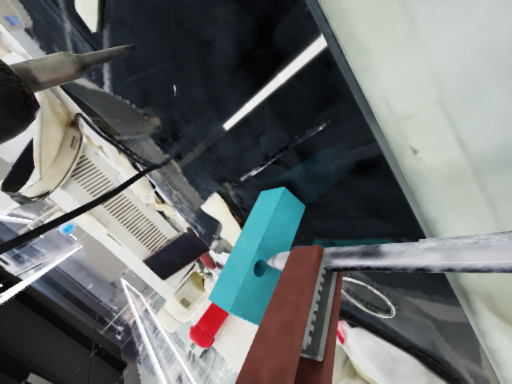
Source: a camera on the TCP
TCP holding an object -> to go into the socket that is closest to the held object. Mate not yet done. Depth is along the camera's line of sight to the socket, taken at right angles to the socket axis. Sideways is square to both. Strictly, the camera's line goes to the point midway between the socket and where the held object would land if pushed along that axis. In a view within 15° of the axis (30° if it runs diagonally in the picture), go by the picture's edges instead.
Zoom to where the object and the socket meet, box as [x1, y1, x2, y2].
[220, 210, 320, 310]
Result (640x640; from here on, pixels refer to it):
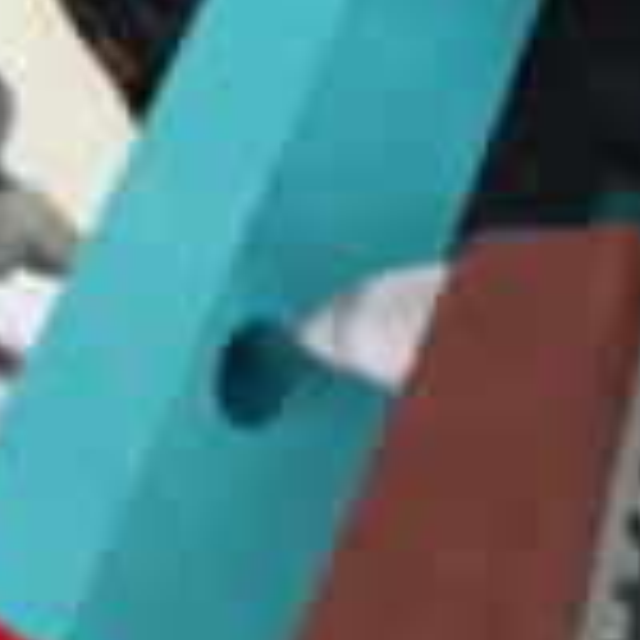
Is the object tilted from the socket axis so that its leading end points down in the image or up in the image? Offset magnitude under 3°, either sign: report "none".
down
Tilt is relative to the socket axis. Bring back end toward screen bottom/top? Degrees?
Toward screen bottom, 9°
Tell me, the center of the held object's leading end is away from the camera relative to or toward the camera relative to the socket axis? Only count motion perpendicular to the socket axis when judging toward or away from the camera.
away
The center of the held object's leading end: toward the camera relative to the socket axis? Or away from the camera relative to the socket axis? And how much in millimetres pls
3 mm away
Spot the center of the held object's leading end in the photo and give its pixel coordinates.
(300, 332)
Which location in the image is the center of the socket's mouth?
(256, 372)
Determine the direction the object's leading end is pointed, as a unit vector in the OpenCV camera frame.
[-0.58, 0.28, 0.77]
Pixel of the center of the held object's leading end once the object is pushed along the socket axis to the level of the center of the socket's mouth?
(285, 329)
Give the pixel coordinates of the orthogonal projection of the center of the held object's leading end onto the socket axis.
(271, 377)
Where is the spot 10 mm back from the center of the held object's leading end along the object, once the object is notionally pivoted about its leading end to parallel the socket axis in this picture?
(363, 346)
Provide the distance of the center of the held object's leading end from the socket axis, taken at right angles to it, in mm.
6
